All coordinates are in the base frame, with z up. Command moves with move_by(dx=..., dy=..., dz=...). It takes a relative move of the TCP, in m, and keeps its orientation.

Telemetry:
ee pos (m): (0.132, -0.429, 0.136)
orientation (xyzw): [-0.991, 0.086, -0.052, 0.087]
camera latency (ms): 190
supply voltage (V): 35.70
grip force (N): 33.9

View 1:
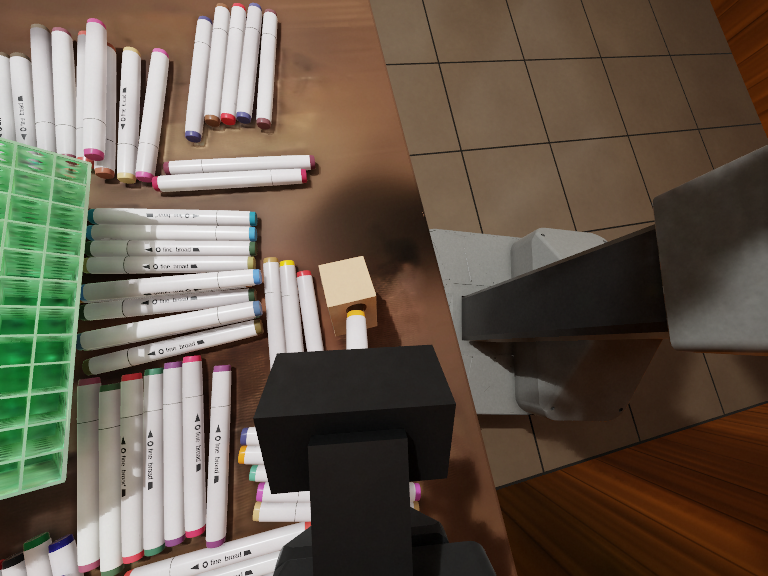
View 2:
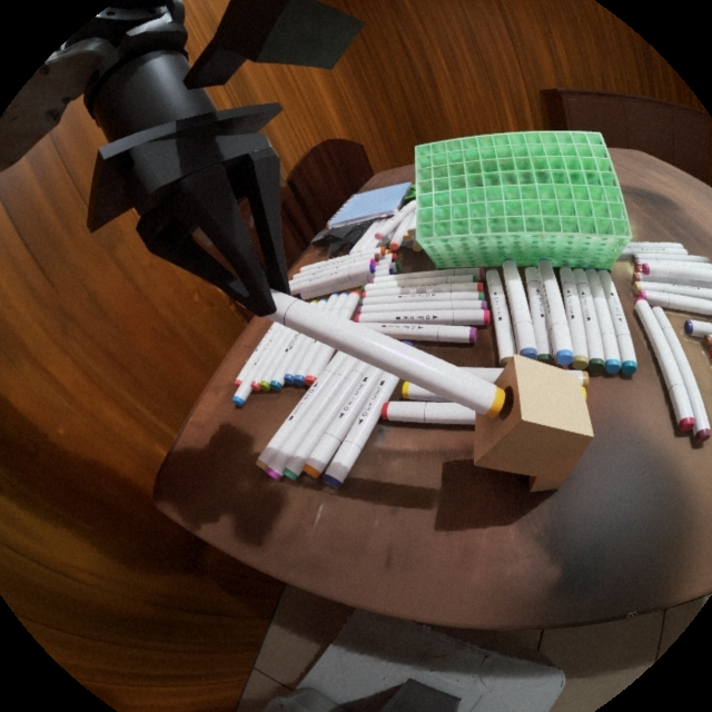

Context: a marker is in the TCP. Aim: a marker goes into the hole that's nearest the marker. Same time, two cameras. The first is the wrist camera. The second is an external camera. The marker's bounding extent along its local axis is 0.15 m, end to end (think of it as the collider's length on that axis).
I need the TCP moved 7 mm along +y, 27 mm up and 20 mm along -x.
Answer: move_by(dx=-0.020, dy=0.007, dz=0.027)
